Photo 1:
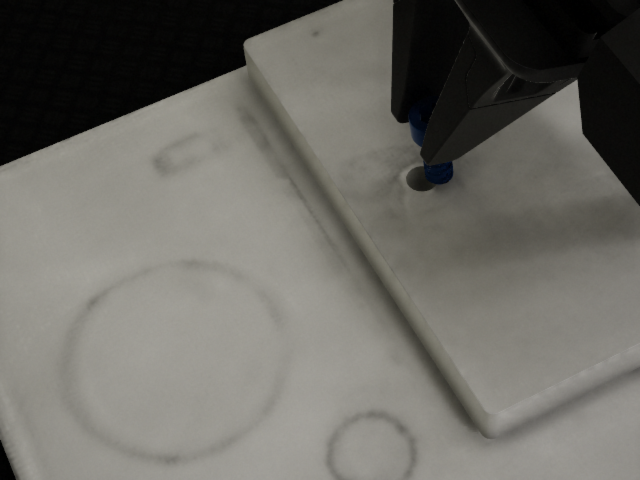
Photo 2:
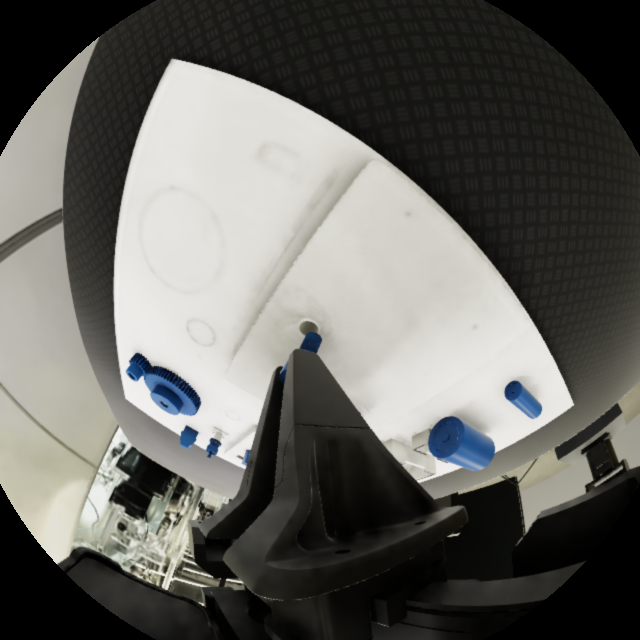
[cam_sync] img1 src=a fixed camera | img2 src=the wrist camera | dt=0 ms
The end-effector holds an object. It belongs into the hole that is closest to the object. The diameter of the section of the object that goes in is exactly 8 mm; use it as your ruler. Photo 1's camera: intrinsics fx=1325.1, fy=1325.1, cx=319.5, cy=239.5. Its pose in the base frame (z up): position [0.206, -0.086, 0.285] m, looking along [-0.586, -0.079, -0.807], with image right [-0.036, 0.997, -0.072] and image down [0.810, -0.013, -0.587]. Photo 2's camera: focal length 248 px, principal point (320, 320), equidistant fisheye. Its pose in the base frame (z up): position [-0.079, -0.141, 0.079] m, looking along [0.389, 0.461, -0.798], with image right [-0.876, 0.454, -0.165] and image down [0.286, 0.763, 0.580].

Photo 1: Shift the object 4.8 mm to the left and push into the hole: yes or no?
No. Swing the object's tail end 4° to the right and 4° further from the camera, pivoting on its leading end. Then make that move, and slide it straight in.
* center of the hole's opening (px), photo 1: (422, 178)
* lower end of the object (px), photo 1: (439, 173)
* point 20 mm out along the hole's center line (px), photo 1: (421, 132)
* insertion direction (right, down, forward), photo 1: [0.07, 0.59, 0.81]
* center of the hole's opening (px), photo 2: (308, 329)
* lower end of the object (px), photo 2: (313, 338)
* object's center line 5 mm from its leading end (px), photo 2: (310, 345)
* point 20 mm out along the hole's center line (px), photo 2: (298, 359)
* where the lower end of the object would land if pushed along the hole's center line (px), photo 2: (314, 336)
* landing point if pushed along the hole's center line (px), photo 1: (439, 177)

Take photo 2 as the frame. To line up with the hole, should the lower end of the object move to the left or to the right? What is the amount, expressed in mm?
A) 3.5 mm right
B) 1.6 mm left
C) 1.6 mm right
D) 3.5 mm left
D

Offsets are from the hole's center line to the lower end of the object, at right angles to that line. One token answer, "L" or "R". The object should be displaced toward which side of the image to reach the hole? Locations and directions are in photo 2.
L
